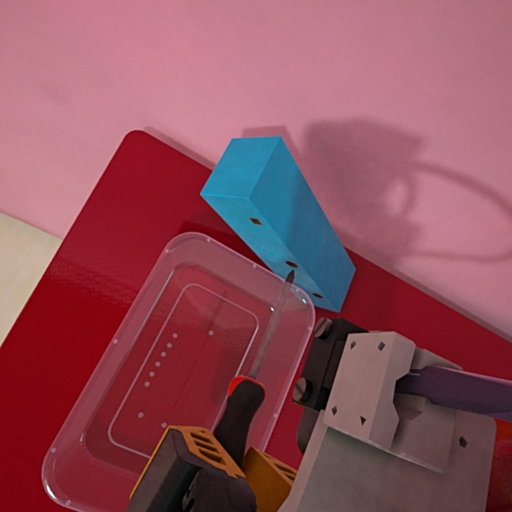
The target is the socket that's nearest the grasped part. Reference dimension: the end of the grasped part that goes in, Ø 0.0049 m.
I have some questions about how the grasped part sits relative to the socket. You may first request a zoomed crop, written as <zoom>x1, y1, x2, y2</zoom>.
<zoom>240, 250, 340, 350</zoom>
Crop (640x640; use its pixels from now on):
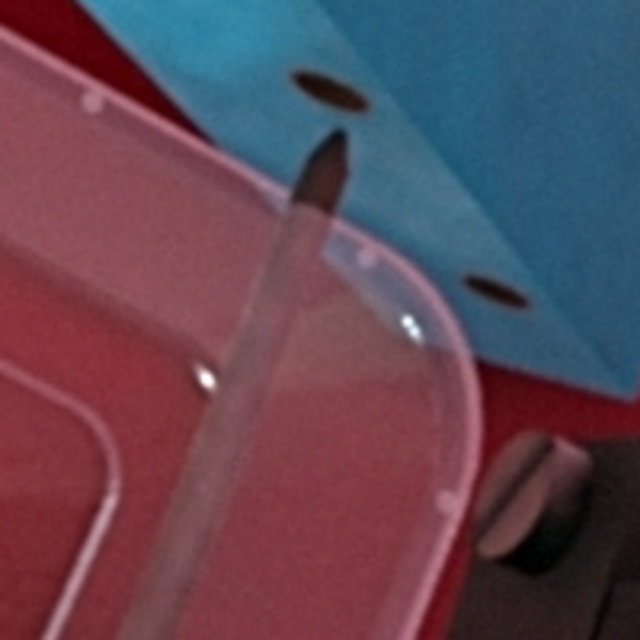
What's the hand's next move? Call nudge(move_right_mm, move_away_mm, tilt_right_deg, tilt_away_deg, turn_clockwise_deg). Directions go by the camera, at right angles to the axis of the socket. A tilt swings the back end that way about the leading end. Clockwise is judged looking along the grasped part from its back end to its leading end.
nudge(-2.5, 7.9, -2, 3, 0)
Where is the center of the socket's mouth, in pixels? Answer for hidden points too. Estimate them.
[329, 92]
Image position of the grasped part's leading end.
[341, 130]
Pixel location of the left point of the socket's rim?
[294, 76]
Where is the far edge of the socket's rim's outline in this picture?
[324, 103]
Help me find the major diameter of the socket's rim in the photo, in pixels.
75
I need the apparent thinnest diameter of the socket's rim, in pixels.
24
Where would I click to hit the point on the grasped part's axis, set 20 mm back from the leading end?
[269, 317]
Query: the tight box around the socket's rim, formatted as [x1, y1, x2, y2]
[294, 73, 364, 110]
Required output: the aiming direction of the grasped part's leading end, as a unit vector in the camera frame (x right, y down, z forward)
[0.37, -0.85, 0.37]
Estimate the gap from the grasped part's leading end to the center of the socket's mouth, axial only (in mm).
6
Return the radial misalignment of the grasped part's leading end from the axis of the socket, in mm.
8
